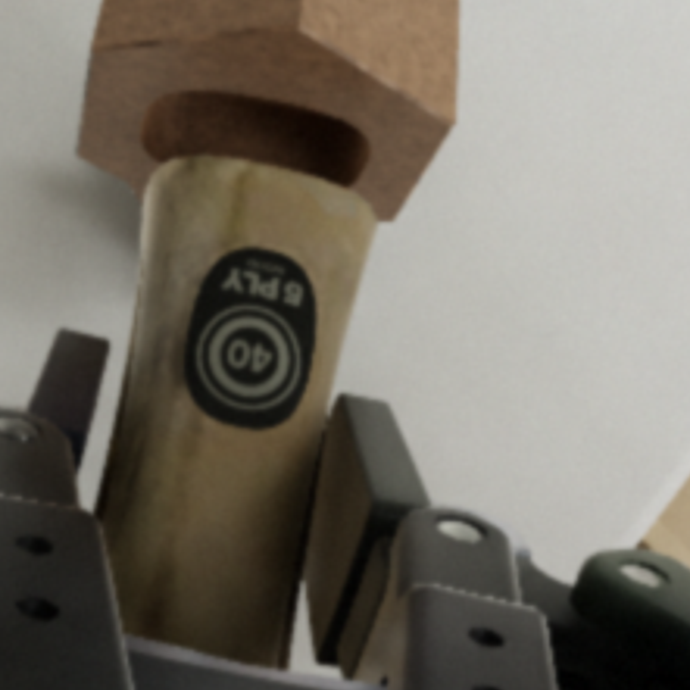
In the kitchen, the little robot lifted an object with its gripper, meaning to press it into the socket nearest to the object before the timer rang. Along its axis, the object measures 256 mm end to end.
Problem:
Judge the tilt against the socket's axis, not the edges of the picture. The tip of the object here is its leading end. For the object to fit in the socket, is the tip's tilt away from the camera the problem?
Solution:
Yes
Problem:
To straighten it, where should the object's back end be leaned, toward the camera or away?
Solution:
It should be leaned away from the camera.
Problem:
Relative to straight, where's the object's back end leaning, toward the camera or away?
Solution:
It's leaning toward the camera.
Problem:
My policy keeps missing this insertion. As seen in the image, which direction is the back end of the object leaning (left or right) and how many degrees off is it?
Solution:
Left, 2 degrees
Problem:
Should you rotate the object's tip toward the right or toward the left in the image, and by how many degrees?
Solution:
Toward the left, 2°
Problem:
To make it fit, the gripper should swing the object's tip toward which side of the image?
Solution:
Left
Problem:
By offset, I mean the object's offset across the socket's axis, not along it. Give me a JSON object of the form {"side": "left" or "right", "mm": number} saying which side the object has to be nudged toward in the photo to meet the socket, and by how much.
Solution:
{"side": "left", "mm": 2}
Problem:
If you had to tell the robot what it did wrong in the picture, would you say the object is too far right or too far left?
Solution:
I'd say it's too far right.
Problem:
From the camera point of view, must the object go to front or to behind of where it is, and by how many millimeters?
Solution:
To behind, 5 mm
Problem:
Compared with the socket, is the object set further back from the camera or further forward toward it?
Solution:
Further forward
